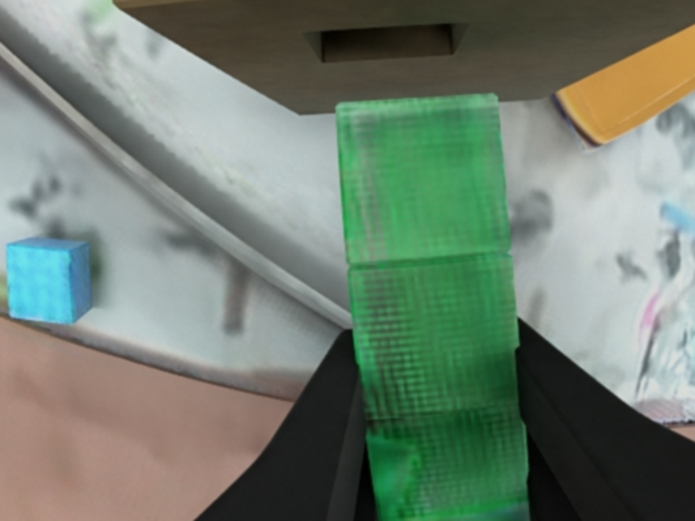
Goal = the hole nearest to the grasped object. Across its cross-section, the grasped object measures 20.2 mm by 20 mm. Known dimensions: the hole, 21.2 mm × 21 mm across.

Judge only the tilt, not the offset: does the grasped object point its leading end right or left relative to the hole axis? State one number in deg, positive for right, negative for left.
0.0

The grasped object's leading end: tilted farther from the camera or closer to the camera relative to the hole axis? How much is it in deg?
Farther, 3.0°

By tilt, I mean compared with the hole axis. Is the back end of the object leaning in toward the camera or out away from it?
toward

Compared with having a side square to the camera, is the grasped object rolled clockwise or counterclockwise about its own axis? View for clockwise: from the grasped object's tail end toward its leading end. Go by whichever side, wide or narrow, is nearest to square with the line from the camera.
Clockwise

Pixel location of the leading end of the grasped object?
(413, 109)

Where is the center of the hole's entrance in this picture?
(386, 44)

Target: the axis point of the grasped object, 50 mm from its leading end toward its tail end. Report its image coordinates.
(444, 450)

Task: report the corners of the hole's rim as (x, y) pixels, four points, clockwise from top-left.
(301, 32), (470, 22), (453, 55), (322, 63)

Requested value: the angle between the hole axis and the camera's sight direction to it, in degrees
77.6°

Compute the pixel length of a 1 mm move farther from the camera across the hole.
1.5

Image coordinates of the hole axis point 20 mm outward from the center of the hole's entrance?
(396, 186)

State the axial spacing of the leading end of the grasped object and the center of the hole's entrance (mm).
9.4 mm

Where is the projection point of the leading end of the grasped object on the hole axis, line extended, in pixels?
(390, 111)

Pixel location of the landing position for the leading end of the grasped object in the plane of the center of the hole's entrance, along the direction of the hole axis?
(408, 43)
